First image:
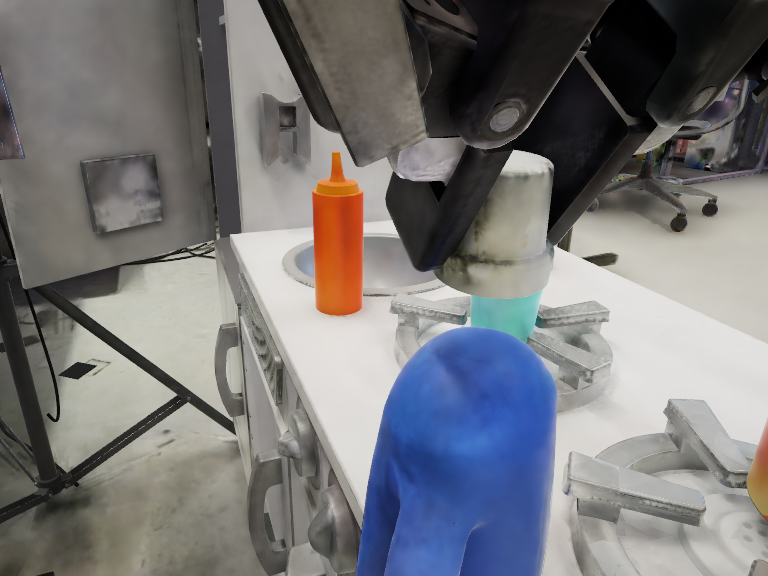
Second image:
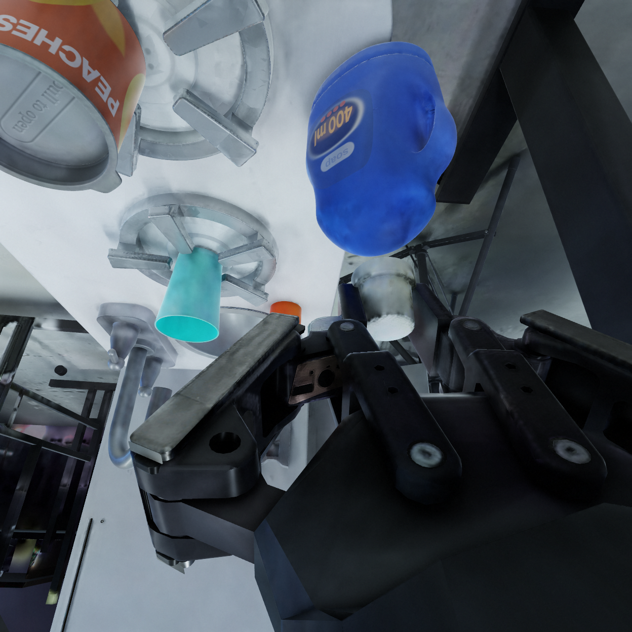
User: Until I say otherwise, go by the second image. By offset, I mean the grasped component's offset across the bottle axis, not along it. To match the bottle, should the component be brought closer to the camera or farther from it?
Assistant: Farther
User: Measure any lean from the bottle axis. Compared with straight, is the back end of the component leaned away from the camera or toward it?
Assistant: Toward the camera
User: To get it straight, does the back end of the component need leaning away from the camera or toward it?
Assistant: Away from the camera
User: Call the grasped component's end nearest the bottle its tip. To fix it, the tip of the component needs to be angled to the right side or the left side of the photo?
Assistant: It needs to be angled to the right side.
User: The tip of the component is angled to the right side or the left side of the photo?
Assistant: It is angled to the left side.
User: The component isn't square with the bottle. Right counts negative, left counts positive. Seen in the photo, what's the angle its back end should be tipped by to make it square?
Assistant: 3°
